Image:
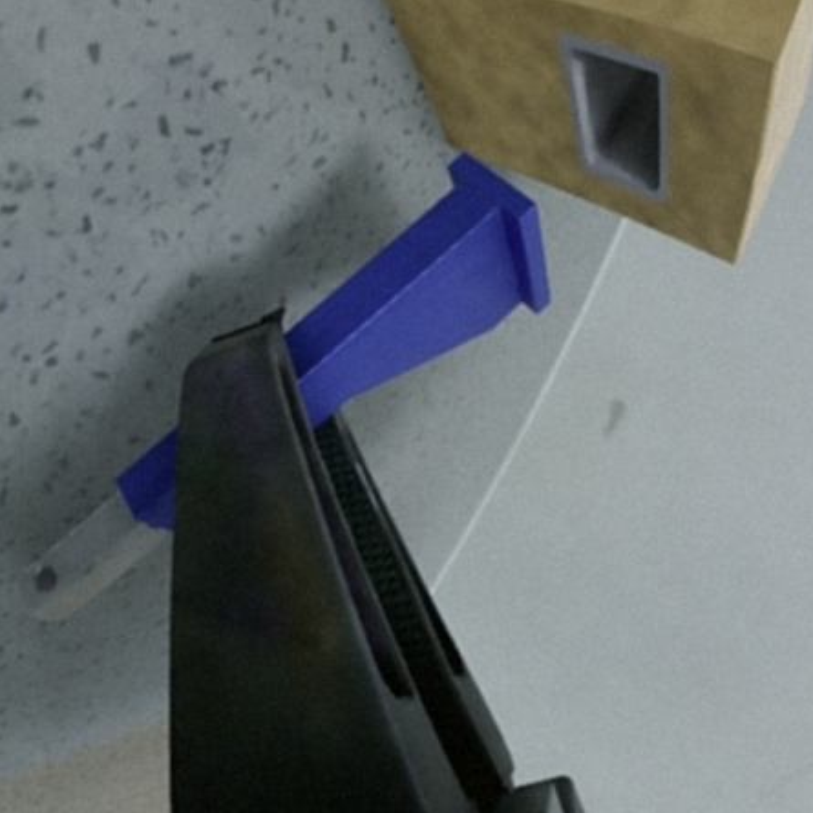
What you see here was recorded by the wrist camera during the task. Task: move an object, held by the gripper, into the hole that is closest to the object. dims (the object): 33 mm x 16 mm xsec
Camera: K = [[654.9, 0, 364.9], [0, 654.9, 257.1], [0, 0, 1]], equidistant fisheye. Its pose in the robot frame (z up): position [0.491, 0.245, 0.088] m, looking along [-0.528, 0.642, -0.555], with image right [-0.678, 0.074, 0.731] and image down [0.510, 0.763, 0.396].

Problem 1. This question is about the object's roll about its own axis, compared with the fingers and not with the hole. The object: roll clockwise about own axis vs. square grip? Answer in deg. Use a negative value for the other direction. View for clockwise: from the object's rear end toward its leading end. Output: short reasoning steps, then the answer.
Across its leading end, its midline runs from (481, 209) to (546, 261)
Square in the fingers, that would run from (481, 209) to (546, 261)
So it's rolled about 0°
=> 0
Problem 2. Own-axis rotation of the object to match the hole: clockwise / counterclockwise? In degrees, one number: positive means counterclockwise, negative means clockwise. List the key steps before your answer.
Across its leading end, its midline runs from (481, 209) to (546, 261)
Matched to the hole, that would run from (481, 210) to (546, 261)
So it's rolled about 1° clockwise
=> 1
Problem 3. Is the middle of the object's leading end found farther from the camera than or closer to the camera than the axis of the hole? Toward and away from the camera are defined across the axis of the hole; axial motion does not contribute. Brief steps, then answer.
Leading end at (513, 234), hole at (618, 125)
Gap along the axis ≈ 28.5 mm
Pushed straight in, it lands at (589, 116)
Its miss has a component of 8.9 px farther from the camera
Scale that way ≈ 2.95 px/mm
Offset = 8.9 / 2.95 = 3.0 mm
=> Farther
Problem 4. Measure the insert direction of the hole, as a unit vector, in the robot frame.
[-0.91, -0.42, 0.00]
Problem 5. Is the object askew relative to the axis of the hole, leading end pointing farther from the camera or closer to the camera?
Closer
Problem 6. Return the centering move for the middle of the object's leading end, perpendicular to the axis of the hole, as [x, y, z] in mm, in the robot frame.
[0.3, -0.6, 6.1]
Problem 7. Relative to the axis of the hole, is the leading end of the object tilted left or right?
Right
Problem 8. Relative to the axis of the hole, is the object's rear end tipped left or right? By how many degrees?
13° left
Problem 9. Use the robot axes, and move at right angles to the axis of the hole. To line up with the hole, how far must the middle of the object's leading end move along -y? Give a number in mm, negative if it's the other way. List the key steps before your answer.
Move right ≈ 5.4 mm, along [-0.17, 0.36, 0.92]
Move farther from the camera ≈ -3.0 mm, along [-0.39, 0.83, -0.40]
y: 5.4 × 0.36 + -3.0 × 0.83 = -0.5 mm
=> 0.5
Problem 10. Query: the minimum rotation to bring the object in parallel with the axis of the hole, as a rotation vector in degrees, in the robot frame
[5, -12, 3]
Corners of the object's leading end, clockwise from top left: (464, 150), (538, 203), (552, 306), (494, 257)
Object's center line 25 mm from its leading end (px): (404, 332)
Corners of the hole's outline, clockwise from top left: (567, 46), (658, 73), (659, 193), (586, 164)
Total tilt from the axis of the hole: 13°
